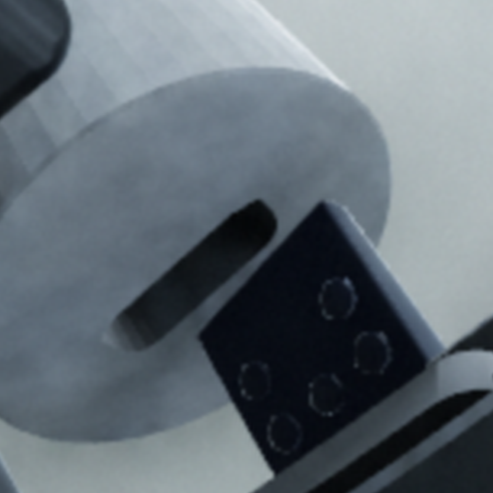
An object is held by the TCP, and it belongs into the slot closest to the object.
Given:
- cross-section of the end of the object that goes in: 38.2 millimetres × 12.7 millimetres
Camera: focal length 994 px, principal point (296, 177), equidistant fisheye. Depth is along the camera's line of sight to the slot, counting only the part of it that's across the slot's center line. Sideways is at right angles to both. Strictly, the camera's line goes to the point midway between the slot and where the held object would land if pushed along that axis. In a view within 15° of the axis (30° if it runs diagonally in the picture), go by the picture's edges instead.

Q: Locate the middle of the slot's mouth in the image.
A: (192, 280)
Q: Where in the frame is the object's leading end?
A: (270, 270)
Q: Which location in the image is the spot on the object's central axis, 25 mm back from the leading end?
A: (339, 382)
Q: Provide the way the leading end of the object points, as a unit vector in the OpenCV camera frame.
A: [-0.48, -0.73, 0.49]
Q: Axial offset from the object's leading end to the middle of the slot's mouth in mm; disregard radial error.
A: 9 mm
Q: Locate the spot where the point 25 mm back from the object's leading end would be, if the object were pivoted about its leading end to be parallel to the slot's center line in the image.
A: (345, 365)
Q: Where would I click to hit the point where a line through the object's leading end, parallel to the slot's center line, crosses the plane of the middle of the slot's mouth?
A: (244, 237)
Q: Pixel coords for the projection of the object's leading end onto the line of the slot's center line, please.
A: (216, 314)
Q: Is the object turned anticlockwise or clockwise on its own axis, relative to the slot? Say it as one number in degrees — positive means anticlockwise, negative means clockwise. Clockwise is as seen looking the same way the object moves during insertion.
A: 23
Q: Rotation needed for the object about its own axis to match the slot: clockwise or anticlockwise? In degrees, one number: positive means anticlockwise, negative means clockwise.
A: -23
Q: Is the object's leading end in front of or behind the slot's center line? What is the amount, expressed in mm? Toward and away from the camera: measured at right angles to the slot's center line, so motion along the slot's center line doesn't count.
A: In front, 1 mm
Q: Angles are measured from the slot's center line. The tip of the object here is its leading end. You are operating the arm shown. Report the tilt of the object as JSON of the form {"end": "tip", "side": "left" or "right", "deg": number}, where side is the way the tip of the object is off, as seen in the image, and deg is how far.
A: {"end": "tip", "side": "right", "deg": 5}
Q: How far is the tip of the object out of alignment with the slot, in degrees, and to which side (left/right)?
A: 5 degrees, right
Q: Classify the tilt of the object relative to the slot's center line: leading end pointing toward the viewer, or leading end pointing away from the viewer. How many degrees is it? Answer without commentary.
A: Toward, 10°
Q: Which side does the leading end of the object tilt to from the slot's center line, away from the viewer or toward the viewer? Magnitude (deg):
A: Toward, 10°
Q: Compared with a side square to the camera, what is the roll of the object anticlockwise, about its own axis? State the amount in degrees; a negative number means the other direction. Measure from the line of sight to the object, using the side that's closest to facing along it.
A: 33
